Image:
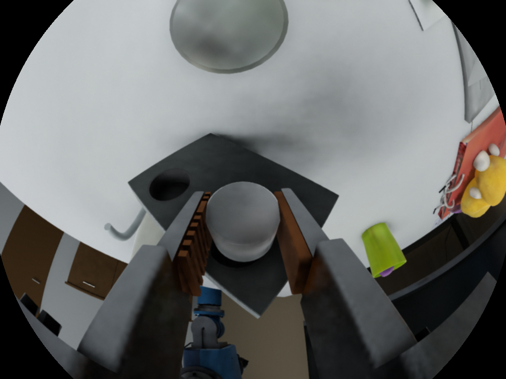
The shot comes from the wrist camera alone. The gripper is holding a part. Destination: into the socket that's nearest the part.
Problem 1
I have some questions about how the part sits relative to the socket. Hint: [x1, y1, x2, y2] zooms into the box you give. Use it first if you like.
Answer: [200, 180, 330, 310]
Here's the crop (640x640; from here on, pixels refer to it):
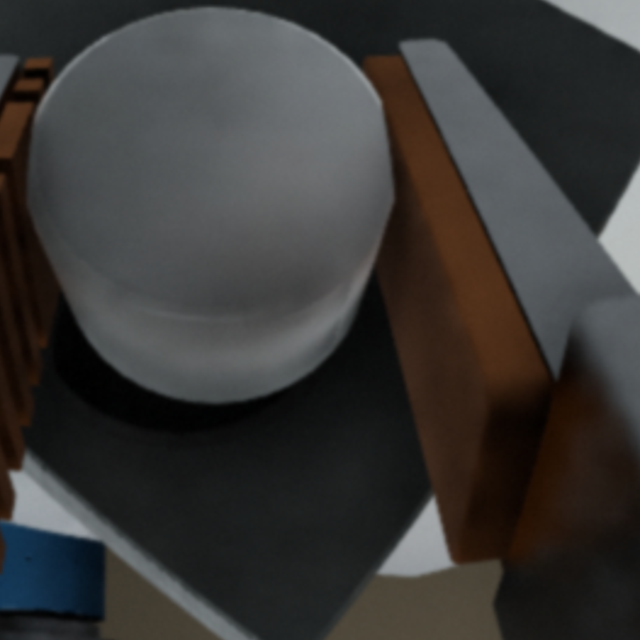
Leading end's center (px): (214,256)
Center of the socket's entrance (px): (180,293)
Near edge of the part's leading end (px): (225,402)
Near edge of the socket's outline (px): (187,432)
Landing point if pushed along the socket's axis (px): (215,290)

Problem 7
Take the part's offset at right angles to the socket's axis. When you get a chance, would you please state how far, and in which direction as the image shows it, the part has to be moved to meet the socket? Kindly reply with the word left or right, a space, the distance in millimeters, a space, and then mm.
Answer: left 3.3 mm

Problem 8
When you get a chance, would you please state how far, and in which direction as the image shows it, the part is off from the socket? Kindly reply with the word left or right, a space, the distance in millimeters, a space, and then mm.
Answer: right 3.3 mm

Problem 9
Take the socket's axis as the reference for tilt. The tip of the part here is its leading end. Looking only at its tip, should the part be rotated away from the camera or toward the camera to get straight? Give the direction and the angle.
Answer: Toward the camera, 6°

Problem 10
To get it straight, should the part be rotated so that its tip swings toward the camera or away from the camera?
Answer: Toward the camera

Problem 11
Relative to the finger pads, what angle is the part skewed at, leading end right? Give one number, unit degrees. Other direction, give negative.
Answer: -1

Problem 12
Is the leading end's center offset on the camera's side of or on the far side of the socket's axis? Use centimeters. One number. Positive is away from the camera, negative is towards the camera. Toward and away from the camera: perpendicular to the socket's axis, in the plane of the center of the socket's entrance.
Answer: 0.01
